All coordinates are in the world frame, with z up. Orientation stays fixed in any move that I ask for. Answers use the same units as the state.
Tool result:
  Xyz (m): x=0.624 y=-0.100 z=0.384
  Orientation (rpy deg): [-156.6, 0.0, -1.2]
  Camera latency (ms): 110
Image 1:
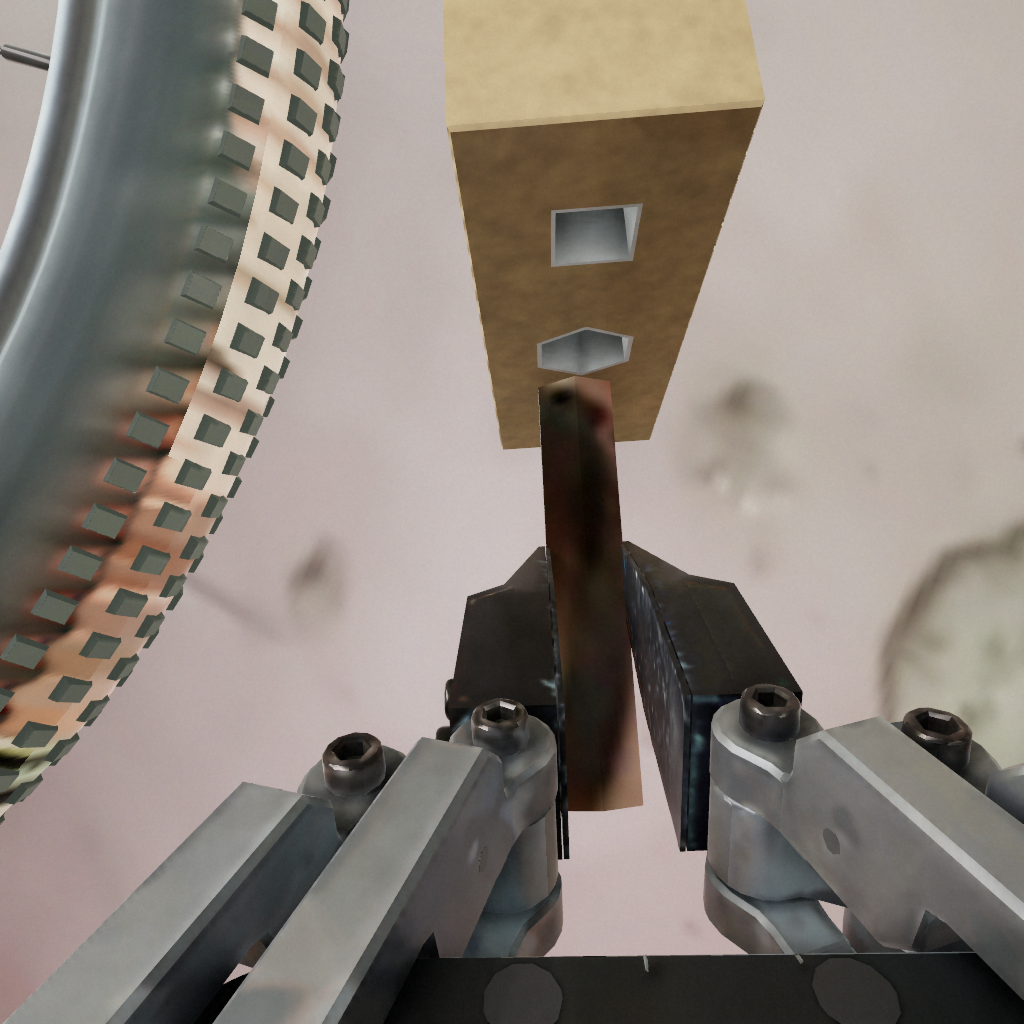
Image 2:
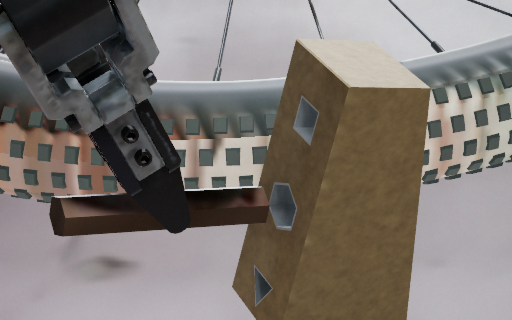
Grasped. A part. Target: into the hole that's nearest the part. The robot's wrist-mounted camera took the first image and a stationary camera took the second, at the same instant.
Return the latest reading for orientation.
[-156.6, 0.0, -1.2]

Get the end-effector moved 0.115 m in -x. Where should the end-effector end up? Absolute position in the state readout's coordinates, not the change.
x=0.509 y=-0.100 z=0.384
